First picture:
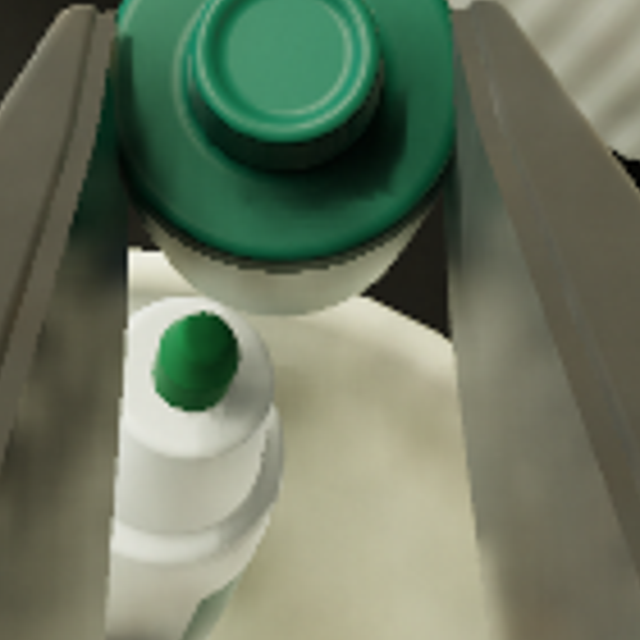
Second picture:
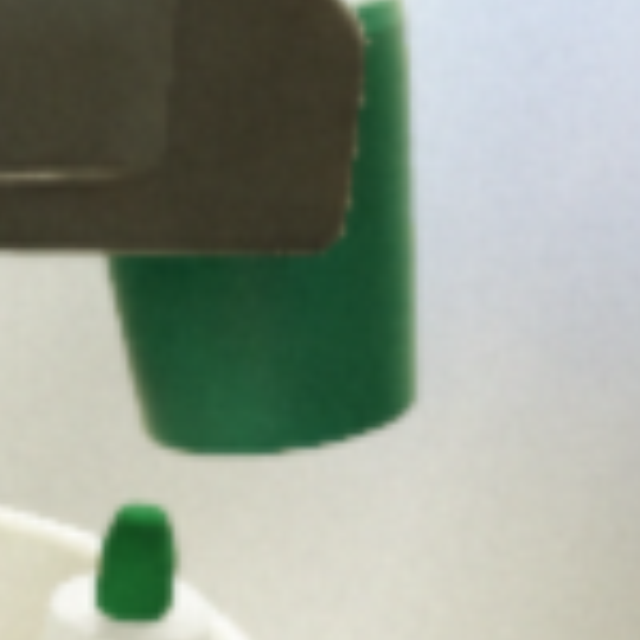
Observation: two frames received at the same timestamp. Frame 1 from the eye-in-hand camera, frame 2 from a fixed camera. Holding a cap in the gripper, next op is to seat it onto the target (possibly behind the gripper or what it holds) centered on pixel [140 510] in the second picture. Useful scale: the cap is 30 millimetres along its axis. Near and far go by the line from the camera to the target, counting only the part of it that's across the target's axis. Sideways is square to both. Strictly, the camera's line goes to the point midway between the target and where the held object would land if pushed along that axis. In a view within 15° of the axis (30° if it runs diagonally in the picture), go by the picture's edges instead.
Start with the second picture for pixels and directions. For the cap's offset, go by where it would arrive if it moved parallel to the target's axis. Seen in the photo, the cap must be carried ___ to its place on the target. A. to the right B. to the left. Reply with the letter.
B
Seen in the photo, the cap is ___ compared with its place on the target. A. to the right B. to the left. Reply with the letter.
A
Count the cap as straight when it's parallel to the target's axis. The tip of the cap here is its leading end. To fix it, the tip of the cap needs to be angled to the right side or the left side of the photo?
It needs to be angled to the left side.
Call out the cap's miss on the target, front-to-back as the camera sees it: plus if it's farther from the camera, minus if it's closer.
-1.6 mm
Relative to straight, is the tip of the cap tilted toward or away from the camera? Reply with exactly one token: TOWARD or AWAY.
TOWARD
